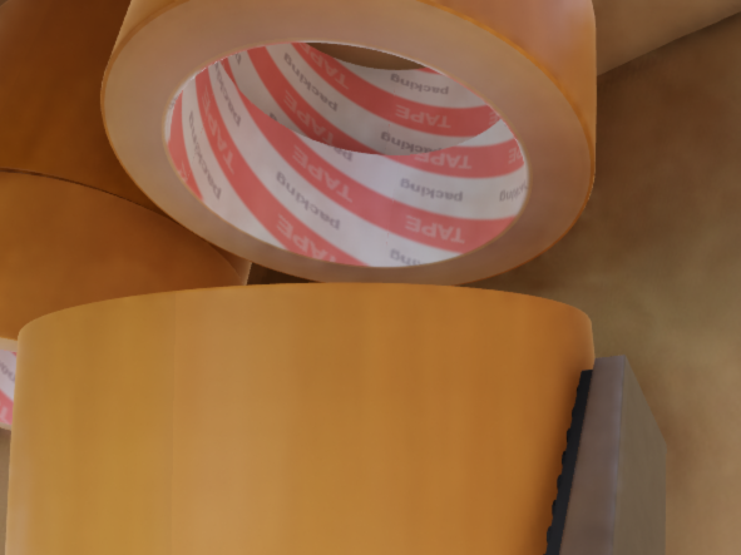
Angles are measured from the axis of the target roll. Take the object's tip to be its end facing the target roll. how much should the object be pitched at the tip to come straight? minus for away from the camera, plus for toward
-14°
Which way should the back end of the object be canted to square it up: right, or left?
It should be canted left.
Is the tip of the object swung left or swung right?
It's swung left.
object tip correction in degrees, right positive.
11
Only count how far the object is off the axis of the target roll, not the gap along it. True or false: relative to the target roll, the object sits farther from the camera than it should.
False
